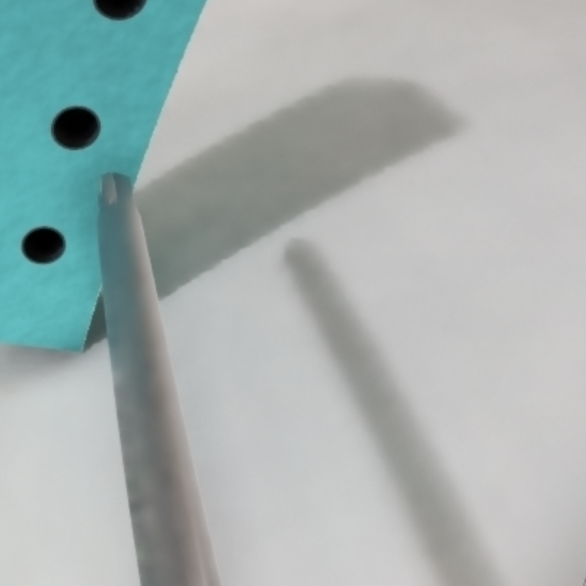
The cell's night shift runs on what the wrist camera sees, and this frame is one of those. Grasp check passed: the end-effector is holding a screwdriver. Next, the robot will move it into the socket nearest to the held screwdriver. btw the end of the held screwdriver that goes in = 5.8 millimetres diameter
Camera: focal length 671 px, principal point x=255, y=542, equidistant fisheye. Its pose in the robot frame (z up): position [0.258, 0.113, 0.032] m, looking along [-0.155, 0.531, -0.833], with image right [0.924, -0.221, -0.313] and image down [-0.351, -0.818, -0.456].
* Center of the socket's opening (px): x=75, y=128
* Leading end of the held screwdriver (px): x=111, y=175
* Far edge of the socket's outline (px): x=77, y=147
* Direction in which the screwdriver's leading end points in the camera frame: [-0.22, -0.81, 0.55]
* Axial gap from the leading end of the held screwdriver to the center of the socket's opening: 8.0 mm
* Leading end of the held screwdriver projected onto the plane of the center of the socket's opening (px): x=109, y=155
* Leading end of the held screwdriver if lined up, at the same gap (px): x=76, y=146

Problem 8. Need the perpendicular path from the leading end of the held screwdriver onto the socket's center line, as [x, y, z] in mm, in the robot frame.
[-2.4, 0.0, 6.9]

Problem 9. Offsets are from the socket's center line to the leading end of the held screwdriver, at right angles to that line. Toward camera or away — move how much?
5.5 mm toward the camera.

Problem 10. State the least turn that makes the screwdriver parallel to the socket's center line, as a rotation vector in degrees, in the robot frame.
[1, 0, 0]

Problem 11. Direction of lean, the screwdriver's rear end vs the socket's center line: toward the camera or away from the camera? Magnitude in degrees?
1 deg toward

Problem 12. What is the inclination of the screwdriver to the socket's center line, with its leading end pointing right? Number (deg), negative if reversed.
0

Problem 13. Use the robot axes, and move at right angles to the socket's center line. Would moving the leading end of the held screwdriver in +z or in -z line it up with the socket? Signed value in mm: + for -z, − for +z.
-6.9
